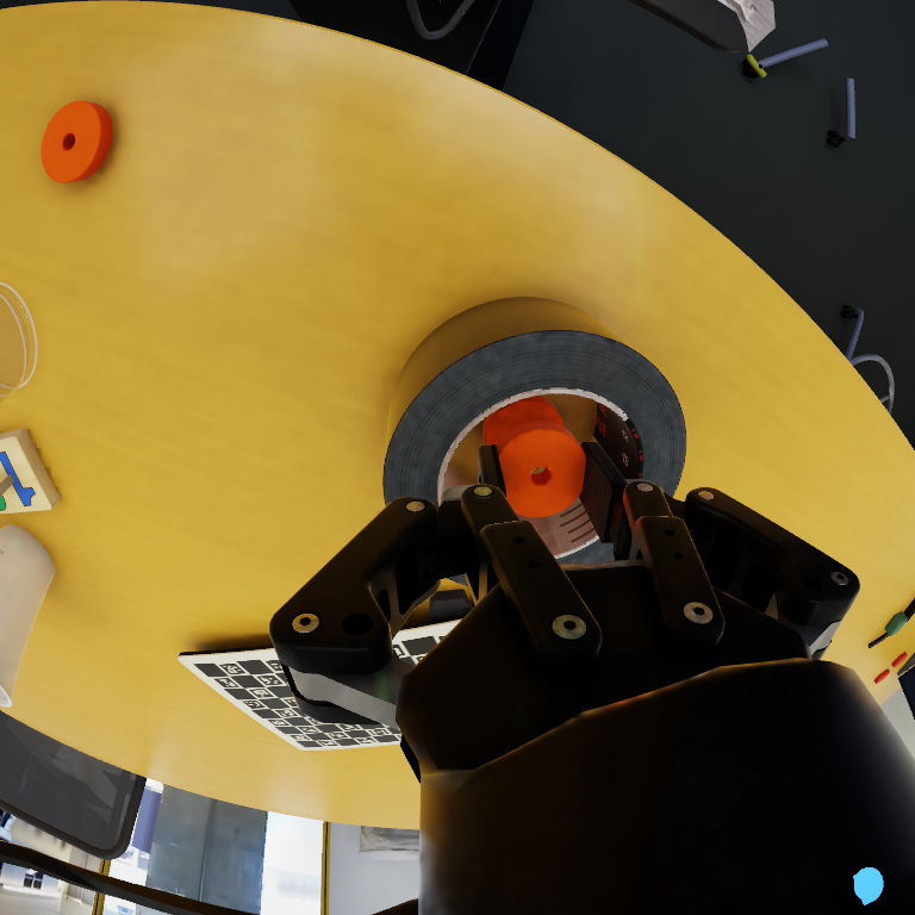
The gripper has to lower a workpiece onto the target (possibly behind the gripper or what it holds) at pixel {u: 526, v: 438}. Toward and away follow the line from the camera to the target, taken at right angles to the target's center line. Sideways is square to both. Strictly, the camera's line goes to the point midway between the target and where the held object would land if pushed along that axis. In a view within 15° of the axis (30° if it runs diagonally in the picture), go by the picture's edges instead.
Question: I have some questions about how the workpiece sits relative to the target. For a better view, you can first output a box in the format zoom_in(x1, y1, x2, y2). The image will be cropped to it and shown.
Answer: zoom_in(390, 310, 620, 540)
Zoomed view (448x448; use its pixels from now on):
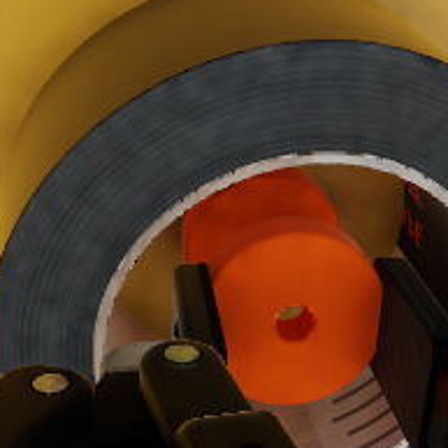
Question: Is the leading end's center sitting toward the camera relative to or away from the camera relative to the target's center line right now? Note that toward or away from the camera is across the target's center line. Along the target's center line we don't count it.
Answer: toward
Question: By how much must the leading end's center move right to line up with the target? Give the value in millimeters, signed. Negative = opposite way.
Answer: 0
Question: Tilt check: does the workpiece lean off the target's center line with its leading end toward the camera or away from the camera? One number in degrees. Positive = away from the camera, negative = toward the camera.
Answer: 9
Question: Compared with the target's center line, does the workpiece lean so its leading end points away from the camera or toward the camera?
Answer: away
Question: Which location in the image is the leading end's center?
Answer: (286, 301)
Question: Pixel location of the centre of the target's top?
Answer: (265, 250)
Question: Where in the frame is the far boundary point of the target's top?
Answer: (290, 309)
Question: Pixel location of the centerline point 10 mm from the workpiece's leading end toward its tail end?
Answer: (295, 324)
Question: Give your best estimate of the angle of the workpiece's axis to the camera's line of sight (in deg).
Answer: 27°
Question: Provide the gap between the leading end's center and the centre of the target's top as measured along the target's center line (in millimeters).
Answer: 28 mm
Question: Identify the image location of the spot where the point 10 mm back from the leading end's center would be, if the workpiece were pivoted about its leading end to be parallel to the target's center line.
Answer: (298, 331)
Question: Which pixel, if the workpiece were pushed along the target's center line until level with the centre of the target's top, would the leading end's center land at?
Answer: (257, 232)
